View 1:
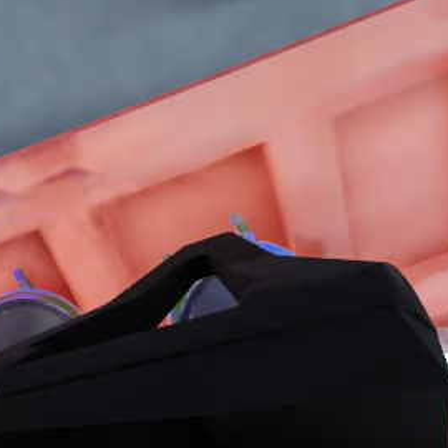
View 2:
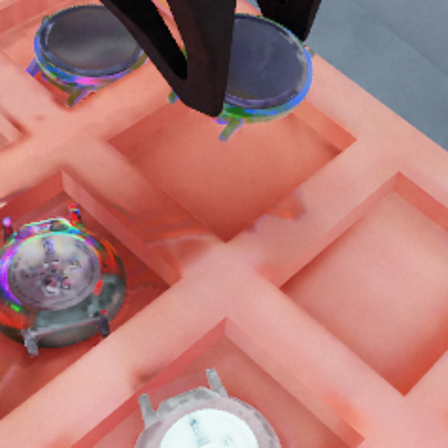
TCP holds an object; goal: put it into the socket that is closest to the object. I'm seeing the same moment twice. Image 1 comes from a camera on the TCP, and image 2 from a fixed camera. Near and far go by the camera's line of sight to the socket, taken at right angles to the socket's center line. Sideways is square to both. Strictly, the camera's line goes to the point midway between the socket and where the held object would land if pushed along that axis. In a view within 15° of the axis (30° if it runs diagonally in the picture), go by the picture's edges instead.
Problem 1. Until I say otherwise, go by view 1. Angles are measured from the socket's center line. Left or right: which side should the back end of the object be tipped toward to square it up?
Left
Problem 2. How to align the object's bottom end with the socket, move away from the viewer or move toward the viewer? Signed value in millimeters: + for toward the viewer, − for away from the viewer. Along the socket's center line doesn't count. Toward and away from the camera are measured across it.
0.5
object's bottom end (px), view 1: (235, 307)
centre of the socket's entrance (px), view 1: (214, 268)
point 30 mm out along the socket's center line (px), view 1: (231, 304)
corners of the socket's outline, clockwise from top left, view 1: (95, 206), (270, 138), (313, 319), (169, 371)
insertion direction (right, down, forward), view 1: [-0.12, -0.47, 0.87]
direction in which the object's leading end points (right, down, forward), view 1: [-0.24, -0.43, 0.87]
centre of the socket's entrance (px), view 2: (236, 140)
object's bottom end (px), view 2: (243, 80)
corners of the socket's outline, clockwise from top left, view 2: (105, 141), (245, 53), (358, 140), (225, 244)
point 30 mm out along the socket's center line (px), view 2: (242, 82)
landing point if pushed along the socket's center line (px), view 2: (236, 142)
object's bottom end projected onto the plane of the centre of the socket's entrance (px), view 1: (216, 268)
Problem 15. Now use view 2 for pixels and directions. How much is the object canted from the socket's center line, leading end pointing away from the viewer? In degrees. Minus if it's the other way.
5
